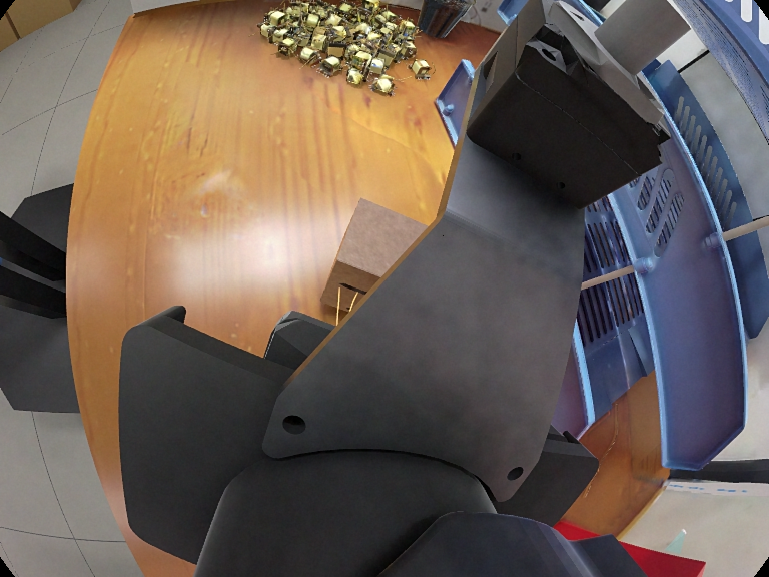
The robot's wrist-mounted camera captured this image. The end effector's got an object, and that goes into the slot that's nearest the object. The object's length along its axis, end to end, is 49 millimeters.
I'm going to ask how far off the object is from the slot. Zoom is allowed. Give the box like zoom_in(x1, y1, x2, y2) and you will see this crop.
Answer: zoom_in(300, 230, 410, 340)
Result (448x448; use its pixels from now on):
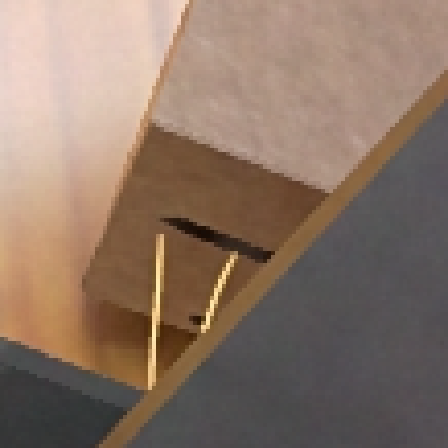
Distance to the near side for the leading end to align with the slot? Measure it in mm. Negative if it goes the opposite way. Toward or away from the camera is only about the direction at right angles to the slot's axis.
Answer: -0.4
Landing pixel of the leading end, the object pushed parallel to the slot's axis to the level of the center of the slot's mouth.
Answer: (245, 247)
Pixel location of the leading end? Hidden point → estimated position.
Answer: (243, 254)
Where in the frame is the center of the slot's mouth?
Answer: (244, 249)
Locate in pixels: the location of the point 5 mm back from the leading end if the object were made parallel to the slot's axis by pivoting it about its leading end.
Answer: (233, 287)
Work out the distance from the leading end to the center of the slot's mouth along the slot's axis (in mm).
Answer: 1.1
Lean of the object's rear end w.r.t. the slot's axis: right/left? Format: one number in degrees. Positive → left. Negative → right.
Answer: -1.1
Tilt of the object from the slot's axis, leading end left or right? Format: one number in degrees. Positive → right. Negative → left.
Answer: -1.1
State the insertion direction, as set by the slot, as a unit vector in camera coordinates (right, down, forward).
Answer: [0.21, -0.83, 0.52]
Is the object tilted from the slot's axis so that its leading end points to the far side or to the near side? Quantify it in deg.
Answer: 5.8° to the far side
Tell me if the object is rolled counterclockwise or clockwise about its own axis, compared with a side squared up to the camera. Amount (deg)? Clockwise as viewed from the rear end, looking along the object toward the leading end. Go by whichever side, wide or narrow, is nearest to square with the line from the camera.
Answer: 4.8° counterclockwise
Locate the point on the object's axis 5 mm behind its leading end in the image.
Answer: (234, 285)
